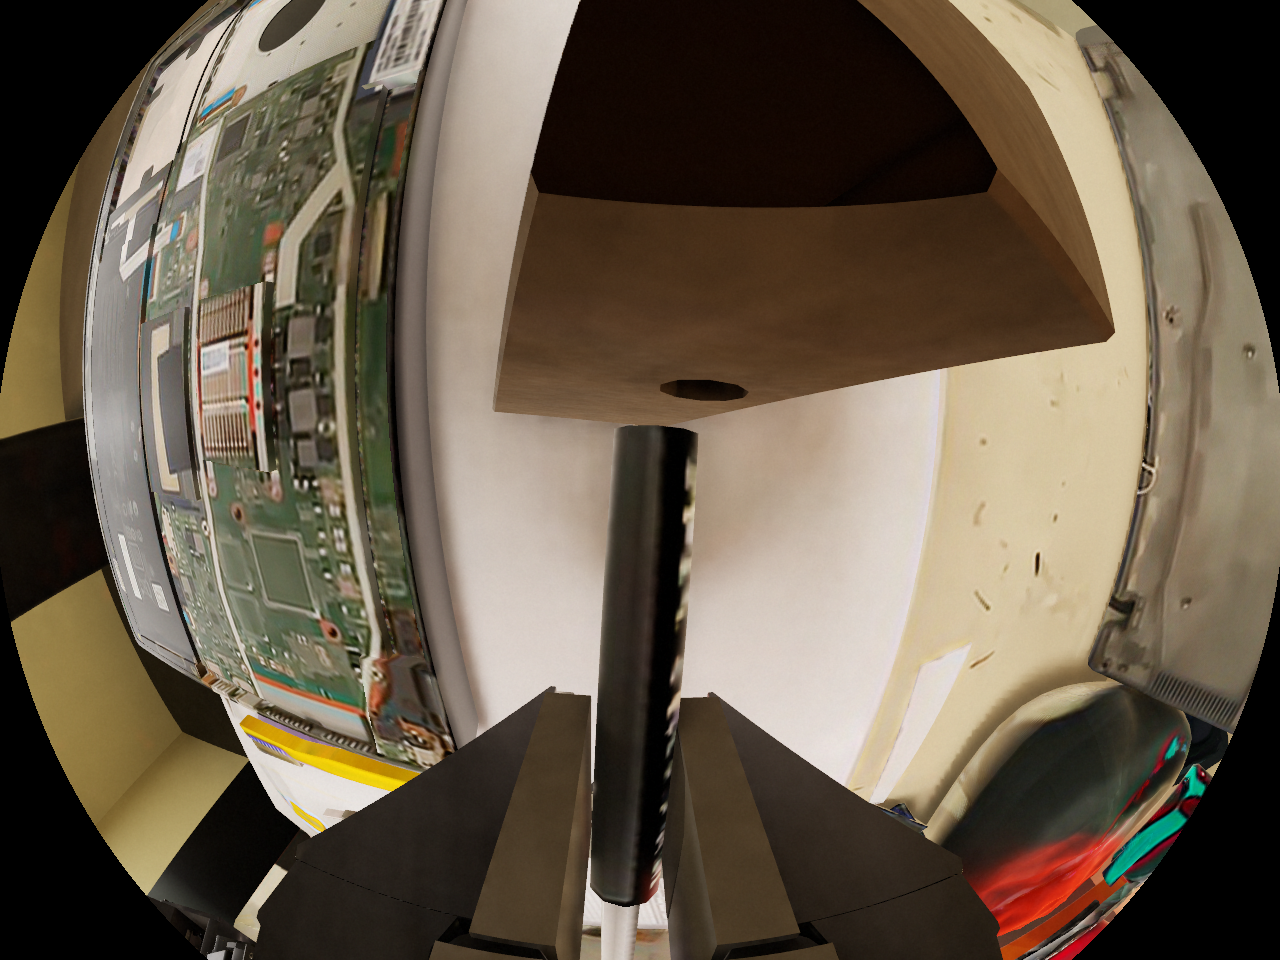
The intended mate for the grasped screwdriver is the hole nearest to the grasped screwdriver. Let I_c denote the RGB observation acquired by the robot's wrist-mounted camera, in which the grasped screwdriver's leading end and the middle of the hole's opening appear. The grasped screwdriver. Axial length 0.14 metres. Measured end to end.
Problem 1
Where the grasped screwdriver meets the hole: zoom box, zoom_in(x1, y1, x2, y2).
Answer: zoom_in(390, 240, 860, 710)
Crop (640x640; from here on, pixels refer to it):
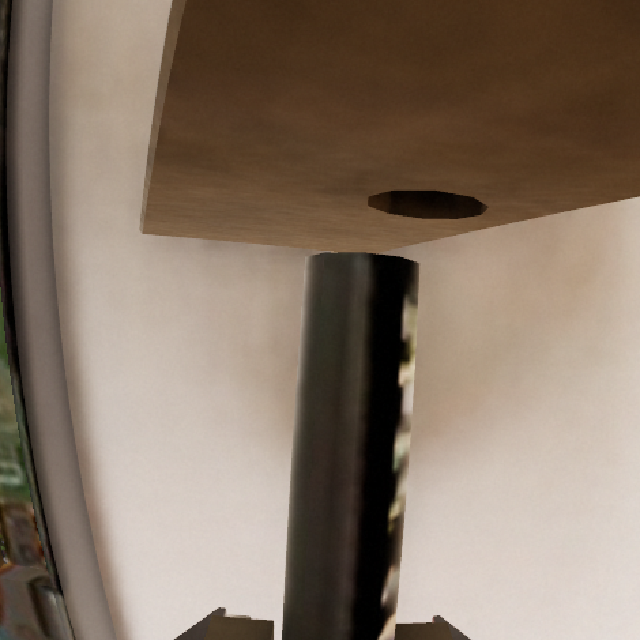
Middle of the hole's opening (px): (428, 206)
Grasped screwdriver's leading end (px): (364, 259)
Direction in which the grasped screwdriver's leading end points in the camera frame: [0.06, -1.00, -0.02]
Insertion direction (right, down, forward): [0.06, -1.00, 0.00]
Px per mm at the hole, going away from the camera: 2.5
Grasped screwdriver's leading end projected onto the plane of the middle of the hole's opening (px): (367, 201)
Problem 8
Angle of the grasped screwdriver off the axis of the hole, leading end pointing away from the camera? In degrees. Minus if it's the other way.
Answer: -1
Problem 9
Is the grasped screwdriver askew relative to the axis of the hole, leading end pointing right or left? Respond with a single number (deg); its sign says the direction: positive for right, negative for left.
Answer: 0
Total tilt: 1°
